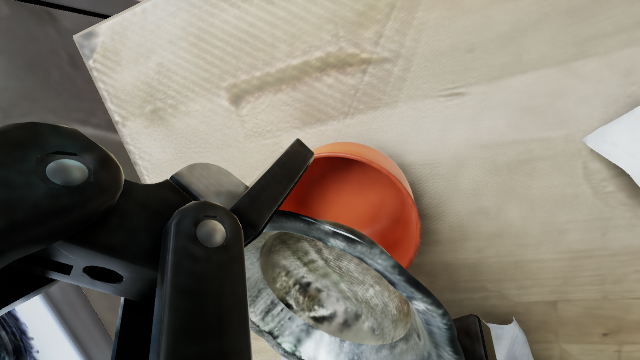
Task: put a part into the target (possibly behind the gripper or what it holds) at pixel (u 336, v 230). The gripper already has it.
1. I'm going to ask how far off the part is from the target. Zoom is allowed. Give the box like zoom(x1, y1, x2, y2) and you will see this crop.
zoom(240, 40, 560, 360)
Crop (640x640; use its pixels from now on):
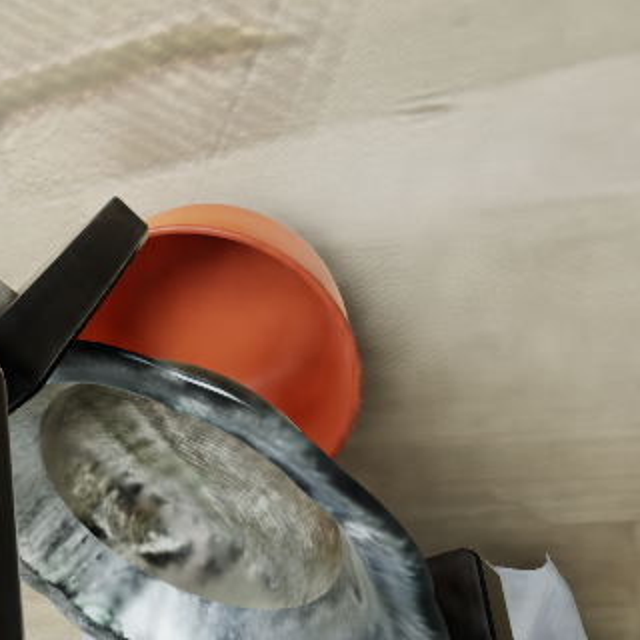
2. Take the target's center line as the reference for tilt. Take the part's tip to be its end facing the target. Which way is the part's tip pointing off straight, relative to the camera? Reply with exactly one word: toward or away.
toward
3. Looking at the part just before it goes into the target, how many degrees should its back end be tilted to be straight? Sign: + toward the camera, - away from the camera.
+15°
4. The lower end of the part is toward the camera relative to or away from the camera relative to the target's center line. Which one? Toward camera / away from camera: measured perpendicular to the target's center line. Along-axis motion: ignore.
away
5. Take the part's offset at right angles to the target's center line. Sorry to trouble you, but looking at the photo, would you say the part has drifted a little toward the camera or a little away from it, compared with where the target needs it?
away
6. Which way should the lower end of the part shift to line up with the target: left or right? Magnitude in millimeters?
6.4 mm left
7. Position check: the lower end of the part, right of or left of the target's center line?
right
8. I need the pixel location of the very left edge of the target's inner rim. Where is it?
(51, 334)
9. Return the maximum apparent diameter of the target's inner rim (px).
309
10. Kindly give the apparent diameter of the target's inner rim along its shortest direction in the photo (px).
262
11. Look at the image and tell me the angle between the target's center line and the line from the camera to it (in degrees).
32
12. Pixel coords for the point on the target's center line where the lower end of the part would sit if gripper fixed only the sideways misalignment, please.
(180, 414)
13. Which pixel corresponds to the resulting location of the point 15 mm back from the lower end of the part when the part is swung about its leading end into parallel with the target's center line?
(191, 487)
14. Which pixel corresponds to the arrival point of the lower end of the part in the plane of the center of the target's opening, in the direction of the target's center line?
(213, 404)
